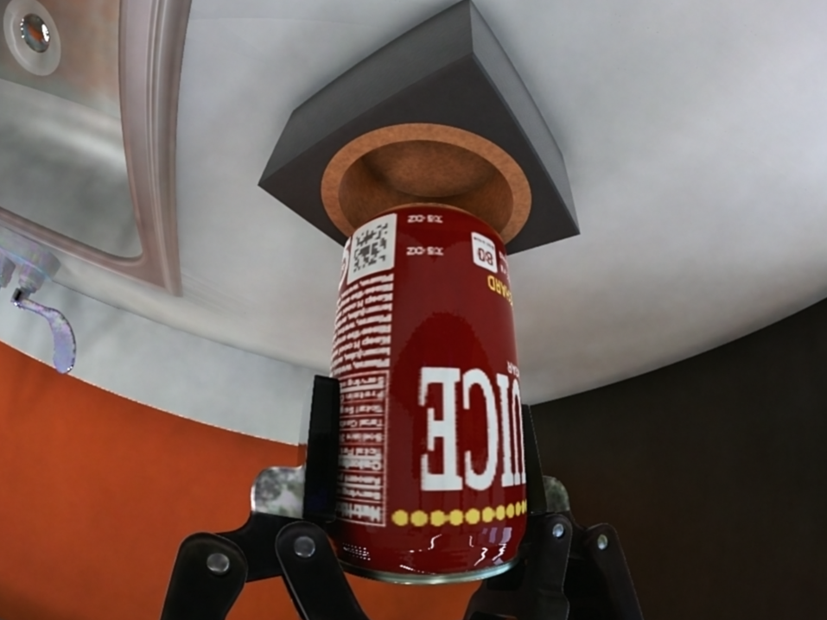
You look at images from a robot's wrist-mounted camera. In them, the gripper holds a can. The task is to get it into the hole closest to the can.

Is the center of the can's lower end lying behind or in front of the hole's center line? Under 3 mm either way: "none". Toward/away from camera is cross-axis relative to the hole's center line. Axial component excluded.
behind
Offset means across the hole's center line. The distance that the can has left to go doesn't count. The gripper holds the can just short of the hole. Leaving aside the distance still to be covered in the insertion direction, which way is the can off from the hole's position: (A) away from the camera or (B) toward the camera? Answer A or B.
A
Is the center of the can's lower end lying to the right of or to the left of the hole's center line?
right
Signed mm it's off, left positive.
-1.0 mm
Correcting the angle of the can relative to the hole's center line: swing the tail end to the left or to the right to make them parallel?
left
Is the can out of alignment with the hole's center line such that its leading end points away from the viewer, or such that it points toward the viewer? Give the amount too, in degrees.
toward, 1 deg
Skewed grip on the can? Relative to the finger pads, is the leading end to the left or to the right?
left
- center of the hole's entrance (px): [425, 207]
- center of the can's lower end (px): [424, 244]
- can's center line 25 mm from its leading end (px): [424, 308]
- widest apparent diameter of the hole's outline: 175 px
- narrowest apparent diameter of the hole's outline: 115 px
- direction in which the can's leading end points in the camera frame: [0.00, -0.86, 0.50]
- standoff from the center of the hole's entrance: 2.7 mm
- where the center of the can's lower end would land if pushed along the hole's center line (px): [425, 238]
